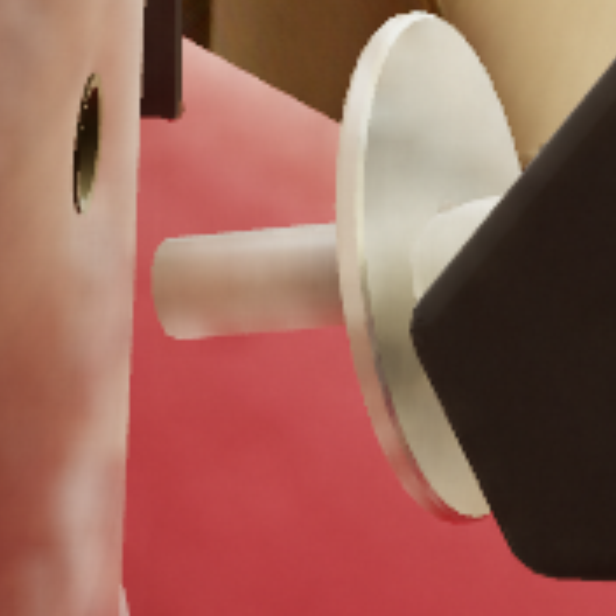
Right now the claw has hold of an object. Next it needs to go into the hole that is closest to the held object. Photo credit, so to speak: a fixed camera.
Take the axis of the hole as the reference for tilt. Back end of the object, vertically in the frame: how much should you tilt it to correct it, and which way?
10°, down
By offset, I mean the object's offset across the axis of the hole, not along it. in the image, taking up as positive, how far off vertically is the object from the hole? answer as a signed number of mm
-8 mm
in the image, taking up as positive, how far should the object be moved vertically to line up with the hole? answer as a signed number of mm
+8 mm
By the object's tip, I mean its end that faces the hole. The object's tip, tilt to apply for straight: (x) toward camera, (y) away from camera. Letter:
x
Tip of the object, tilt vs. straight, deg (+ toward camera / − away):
-17°
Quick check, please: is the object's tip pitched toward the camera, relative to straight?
No
